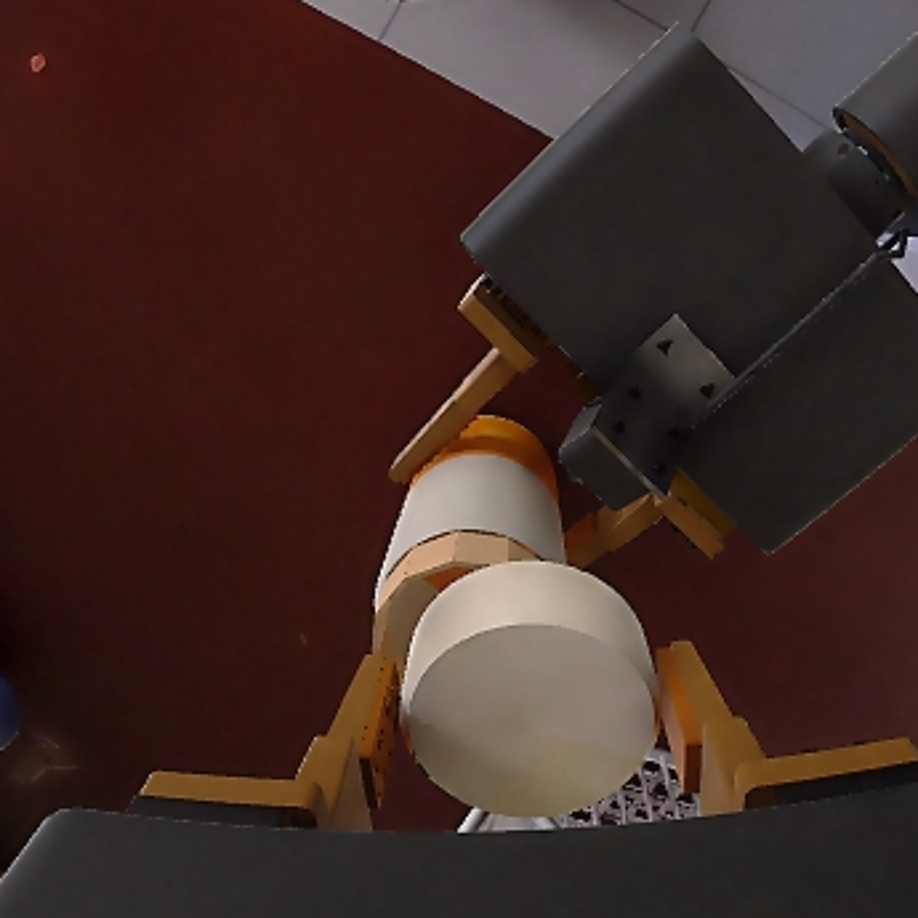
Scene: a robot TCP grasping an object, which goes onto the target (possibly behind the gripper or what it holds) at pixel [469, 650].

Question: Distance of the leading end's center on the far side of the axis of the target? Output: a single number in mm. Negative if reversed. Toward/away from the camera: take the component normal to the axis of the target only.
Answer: -7.8
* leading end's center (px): (529, 666)
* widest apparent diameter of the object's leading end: 237 px
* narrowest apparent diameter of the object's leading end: 197 px
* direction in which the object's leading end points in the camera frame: [-0.07, -0.18, 0.98]
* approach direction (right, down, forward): [-0.07, -0.17, 0.98]
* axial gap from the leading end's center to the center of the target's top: 19.4 mm
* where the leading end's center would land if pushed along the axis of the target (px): (527, 624)
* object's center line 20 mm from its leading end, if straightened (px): (530, 718)
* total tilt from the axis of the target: 1 degree
